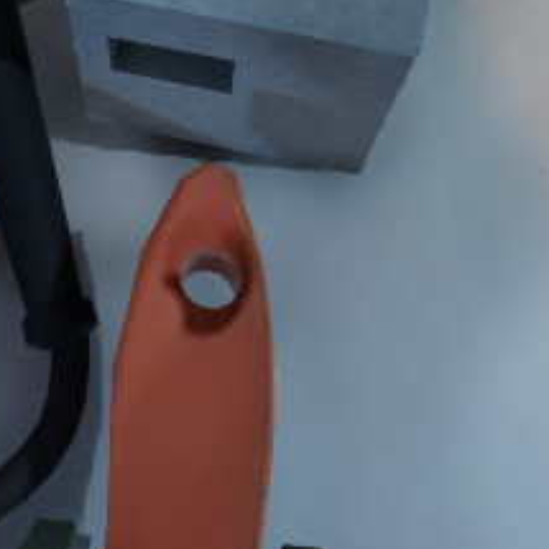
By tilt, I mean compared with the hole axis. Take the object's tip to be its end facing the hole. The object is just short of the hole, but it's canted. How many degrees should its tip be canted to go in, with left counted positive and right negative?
-4°

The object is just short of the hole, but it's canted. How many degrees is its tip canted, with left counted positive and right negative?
+4°

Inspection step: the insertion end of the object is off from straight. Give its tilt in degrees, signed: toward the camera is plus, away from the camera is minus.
-4°

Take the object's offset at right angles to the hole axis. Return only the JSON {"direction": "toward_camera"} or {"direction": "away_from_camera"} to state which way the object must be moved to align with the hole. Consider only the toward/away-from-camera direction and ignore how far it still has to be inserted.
{"direction": "away_from_camera"}

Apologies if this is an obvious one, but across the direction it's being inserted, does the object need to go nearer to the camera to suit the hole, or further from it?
further

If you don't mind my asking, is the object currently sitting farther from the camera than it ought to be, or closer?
closer

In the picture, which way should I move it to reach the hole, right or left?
left

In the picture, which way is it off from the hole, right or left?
right
